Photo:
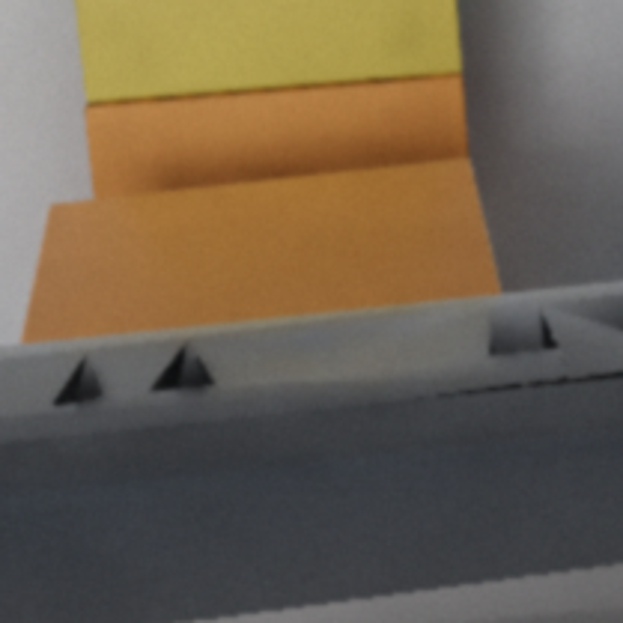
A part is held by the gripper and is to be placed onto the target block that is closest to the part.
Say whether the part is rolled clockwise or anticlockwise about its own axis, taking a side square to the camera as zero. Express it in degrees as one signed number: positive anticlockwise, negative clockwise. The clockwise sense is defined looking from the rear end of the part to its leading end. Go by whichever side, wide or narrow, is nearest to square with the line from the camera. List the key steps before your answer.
Across its leading end, its midline runs from [79, 390] to [487, 345]
Square to the camera, that would run from [77, 373] to [487, 362]
So it's rolled about 5° anticlockwise
So: 5

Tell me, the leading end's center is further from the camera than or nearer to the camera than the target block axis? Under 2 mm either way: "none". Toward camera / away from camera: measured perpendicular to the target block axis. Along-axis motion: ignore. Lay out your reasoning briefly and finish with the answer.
Leading end at [282, 368], target block at [289, 276]
Gap along the axis ≈ 21.9 mm
Pushed straight on, it lands at [293, 304]
Its miss has a component of 27.4 px further from the camera
Scale that way ≈ 9.05 px/mm
Offset = 27.4 / 9.05 = 3.0 mm
So: Further

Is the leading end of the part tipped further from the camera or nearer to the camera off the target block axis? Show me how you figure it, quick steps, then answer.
Leading end at [282, 368]
10 mm back along its center line: [284, 418]
If it were straight, that would be at [277, 401]
The difference has a component of 15.9 px further from the camera
At about 10.29 px/mm, that's 15.9 / 10.29 = 1.5 mm
Its rear end leans asin(1.5 / 10) = 9° that way, so its leading end points nearer to the camera
So: Nearer

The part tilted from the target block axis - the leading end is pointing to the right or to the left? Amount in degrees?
Left, 5°

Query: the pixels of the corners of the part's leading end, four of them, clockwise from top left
[48, 203], [469, 156], [503, 523], [107, 566]

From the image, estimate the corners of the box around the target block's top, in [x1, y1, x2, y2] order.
[81, 73, 494, 471]

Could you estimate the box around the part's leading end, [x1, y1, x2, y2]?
[48, 156, 503, 566]

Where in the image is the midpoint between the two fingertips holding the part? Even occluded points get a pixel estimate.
[288, 474]

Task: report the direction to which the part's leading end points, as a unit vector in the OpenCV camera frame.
[-0.02, -0.33, 0.94]

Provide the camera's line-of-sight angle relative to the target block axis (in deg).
16°

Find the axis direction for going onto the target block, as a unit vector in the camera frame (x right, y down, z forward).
[0.04, -0.17, 0.98]

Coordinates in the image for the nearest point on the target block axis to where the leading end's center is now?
[278, 336]
